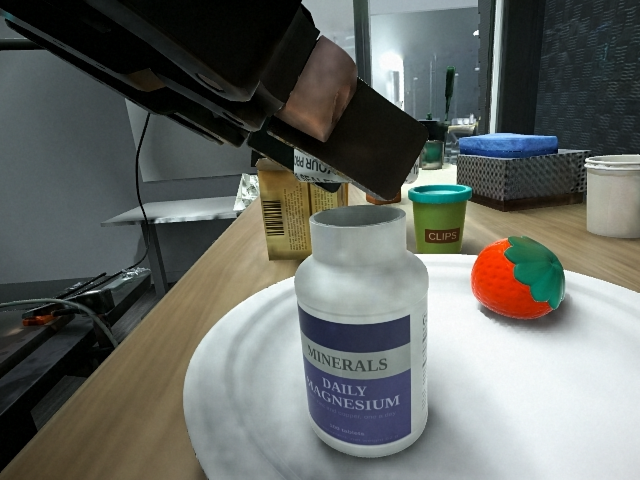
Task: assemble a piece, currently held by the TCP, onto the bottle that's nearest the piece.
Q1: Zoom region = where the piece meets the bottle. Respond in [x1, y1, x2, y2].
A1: [250, 80, 460, 290]
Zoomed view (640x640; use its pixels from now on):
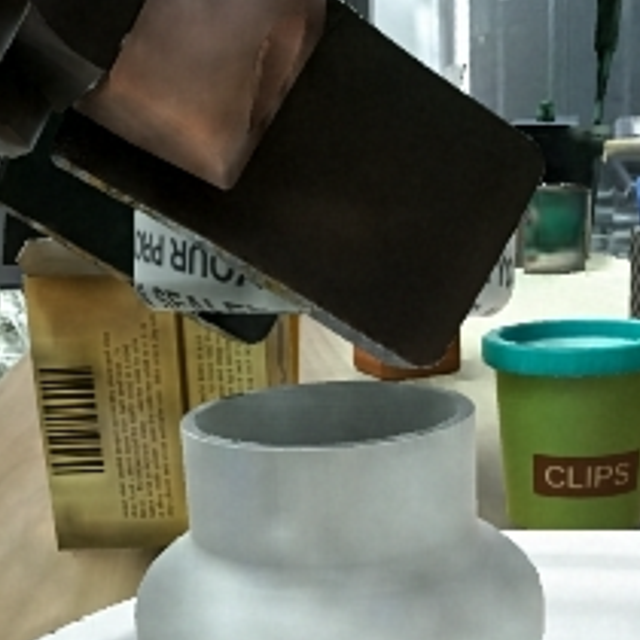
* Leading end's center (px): [320, 313]
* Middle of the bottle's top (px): [325, 409]
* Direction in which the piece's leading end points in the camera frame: [-0.02, 0.99, 0.15]
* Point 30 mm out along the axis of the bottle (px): [311, 123]
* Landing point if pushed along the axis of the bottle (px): [324, 410]

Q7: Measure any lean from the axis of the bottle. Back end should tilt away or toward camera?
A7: toward

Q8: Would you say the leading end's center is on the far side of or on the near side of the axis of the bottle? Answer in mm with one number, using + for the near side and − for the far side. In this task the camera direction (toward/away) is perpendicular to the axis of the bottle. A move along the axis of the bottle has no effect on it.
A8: 0.1

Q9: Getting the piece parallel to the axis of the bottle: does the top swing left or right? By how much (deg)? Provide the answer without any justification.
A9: Left, 5°
